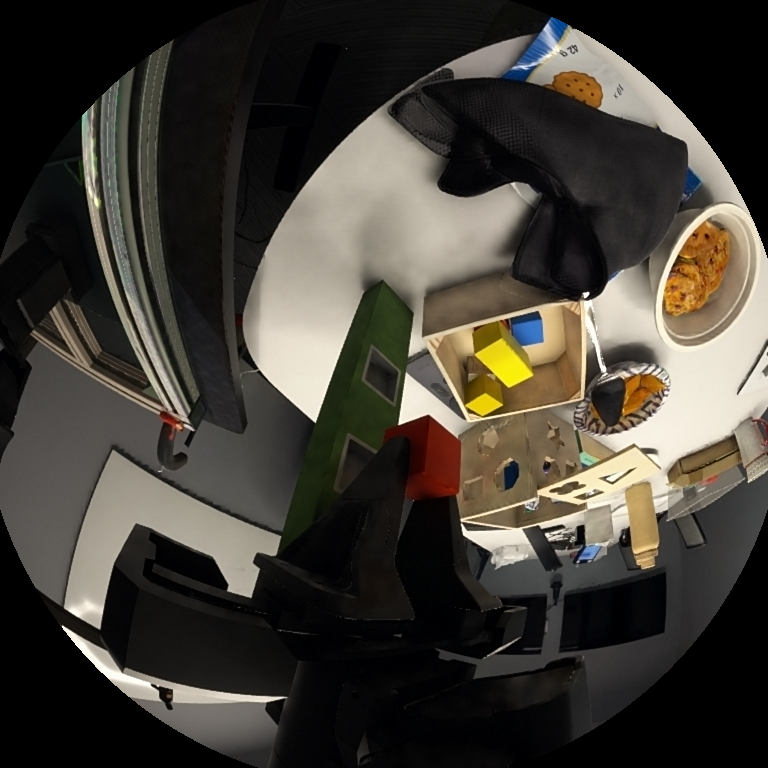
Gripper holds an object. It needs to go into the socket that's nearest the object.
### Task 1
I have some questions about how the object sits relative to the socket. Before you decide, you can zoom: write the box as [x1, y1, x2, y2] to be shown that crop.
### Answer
[320, 380, 490, 550]
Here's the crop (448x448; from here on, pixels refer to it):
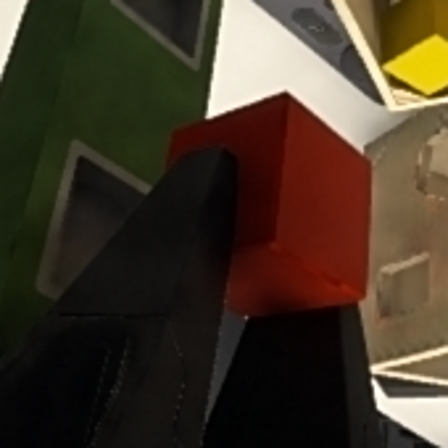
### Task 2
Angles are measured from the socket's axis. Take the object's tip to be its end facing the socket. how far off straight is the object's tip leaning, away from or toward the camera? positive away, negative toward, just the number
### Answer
+2°
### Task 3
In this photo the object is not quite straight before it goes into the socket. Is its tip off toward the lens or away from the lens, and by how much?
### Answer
Away from the lens, 2°
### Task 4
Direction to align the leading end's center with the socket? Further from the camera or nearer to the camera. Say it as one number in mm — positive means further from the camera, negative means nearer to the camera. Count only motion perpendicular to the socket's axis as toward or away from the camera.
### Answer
1.7
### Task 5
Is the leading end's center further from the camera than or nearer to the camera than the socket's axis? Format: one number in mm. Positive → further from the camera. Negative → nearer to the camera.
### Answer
-1.7
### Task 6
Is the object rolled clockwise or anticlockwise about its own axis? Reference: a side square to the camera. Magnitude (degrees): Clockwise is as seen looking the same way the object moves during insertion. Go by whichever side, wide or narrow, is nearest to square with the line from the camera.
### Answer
clockwise, 32°
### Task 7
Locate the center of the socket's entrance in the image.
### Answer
[113, 242]
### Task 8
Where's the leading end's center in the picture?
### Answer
[208, 226]
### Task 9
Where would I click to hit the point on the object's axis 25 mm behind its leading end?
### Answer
[319, 200]
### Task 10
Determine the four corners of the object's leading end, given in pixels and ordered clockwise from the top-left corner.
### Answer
[170, 128], [262, 191], [245, 320], [141, 269]
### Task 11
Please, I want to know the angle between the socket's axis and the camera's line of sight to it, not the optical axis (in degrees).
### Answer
45°
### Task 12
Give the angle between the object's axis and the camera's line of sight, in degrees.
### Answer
50°
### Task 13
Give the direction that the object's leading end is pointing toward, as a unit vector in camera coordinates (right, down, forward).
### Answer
[-0.71, 0.35, 0.61]
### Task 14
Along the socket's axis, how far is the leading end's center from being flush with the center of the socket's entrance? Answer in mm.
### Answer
27.3 mm
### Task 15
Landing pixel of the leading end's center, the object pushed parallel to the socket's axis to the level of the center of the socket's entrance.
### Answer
[107, 243]
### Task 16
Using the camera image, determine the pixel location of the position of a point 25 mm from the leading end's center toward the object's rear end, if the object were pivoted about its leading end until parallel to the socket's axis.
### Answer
[323, 203]
